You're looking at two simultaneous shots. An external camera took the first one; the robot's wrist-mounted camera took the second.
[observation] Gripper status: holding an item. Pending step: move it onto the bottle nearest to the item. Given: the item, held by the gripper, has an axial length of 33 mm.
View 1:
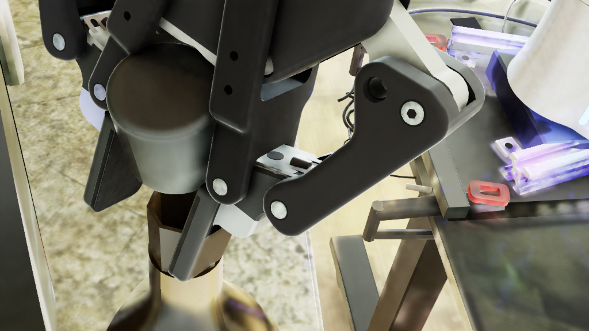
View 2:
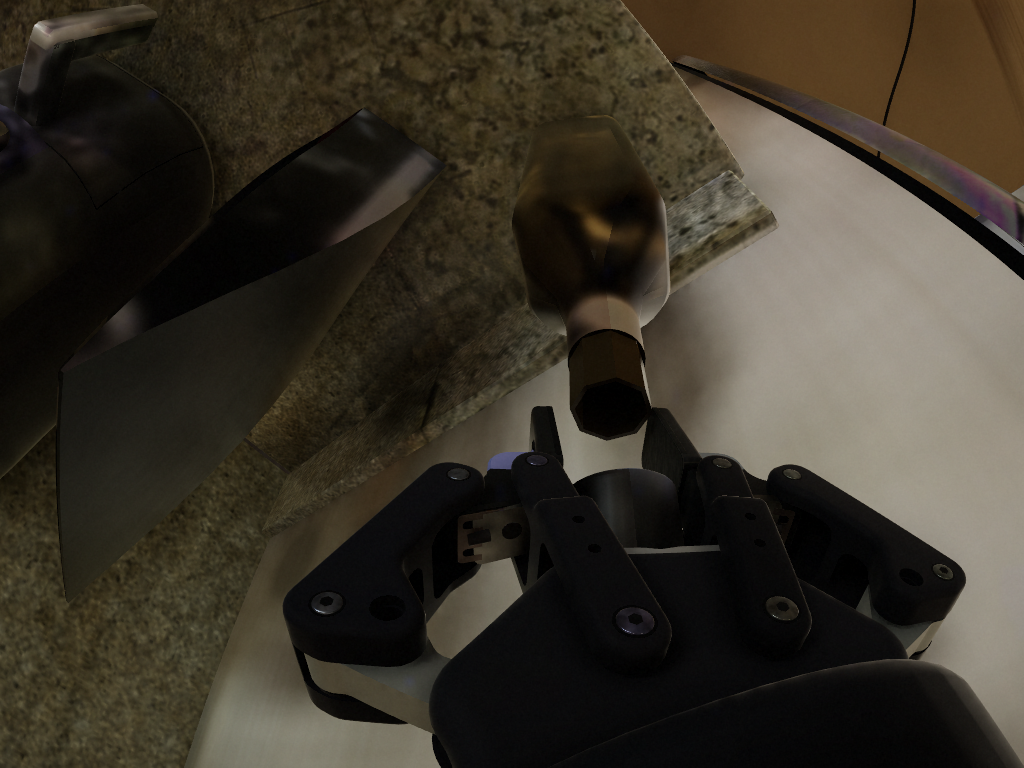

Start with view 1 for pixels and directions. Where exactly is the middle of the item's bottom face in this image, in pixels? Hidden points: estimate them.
(179, 150)

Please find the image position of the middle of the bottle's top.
(185, 204)

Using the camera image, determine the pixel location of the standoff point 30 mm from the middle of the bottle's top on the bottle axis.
(185, 142)

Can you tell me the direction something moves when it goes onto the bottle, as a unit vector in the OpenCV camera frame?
[-0.11, 0.66, 0.74]

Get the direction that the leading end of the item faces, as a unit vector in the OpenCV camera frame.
[-0.03, 0.49, 0.87]

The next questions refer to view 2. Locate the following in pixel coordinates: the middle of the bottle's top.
(611, 411)

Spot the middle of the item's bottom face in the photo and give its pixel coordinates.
(619, 493)

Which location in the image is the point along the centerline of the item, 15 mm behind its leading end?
(623, 545)

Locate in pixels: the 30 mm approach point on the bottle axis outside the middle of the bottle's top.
(618, 485)

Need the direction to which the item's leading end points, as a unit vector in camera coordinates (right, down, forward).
[0.02, -0.78, 0.63]

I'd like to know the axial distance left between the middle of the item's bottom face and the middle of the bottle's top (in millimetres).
29.9 mm

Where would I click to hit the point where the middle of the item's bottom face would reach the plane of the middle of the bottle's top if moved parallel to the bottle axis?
(612, 419)

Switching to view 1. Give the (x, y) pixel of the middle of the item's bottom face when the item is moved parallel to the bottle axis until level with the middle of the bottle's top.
(180, 211)

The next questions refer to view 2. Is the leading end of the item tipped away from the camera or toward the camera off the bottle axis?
toward

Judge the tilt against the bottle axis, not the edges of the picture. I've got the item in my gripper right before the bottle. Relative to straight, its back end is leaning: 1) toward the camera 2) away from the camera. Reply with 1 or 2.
2

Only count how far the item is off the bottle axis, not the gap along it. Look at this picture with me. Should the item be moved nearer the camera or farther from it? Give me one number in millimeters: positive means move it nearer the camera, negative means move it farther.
+3.7 mm

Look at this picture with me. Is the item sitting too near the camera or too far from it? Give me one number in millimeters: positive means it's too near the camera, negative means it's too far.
-3.7 mm

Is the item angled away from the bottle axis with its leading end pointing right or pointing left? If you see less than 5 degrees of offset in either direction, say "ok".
ok
